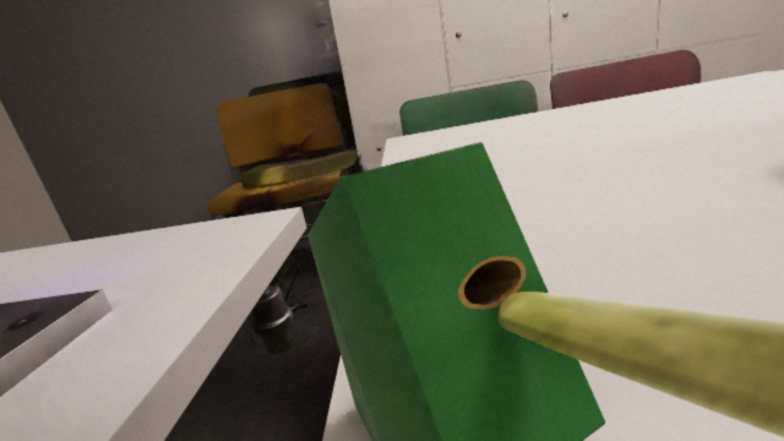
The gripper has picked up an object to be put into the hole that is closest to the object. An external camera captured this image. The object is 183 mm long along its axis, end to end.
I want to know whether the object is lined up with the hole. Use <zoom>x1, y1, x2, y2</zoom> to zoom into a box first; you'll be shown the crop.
<zoom>400, 71, 770, 441</zoom>
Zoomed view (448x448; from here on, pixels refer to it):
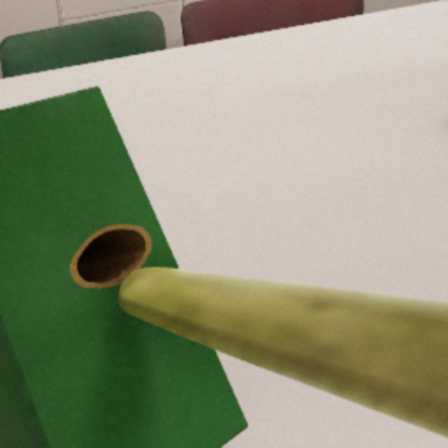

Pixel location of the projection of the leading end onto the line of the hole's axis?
(122, 253)

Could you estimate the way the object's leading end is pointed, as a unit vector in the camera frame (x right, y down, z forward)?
[-0.16, 0.11, 0.98]

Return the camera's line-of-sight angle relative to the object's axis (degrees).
27.4°

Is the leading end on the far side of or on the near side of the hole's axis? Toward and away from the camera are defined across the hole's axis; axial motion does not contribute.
far side

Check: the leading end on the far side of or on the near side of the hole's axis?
far side

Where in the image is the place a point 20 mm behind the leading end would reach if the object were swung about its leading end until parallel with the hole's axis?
(232, 279)

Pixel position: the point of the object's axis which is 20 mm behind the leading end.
(212, 304)

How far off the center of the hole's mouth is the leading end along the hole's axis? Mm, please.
3 mm

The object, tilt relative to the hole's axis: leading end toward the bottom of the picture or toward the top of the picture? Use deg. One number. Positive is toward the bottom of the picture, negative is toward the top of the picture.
-8.2

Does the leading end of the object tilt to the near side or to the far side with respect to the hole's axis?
far side

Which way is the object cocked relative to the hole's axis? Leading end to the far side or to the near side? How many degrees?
far side, 11.6°

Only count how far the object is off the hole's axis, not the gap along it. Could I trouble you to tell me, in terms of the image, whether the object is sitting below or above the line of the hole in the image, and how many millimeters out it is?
Below, 6 mm

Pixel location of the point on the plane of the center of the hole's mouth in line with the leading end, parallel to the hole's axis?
(131, 288)

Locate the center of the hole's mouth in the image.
(112, 255)

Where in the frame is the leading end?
(141, 288)
